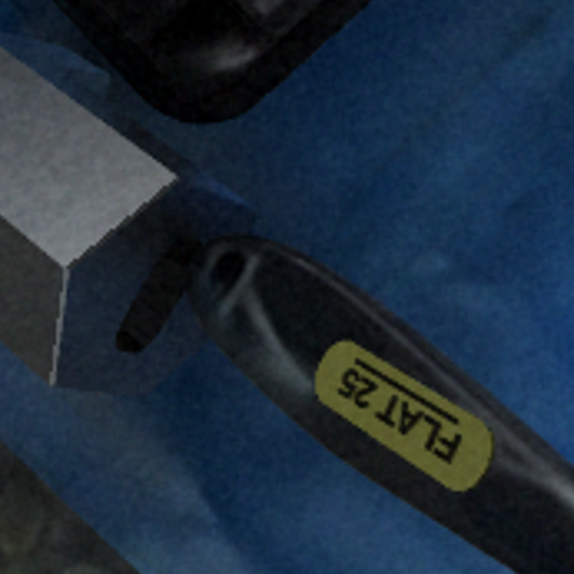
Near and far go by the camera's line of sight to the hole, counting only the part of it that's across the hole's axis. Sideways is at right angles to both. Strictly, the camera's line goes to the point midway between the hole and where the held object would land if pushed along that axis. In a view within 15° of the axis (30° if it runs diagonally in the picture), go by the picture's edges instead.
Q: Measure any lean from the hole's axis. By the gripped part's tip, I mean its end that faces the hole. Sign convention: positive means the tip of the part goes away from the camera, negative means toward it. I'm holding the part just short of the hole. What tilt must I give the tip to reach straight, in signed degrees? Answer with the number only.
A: -15
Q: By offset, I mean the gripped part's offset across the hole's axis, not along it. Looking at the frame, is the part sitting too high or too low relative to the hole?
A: Too high
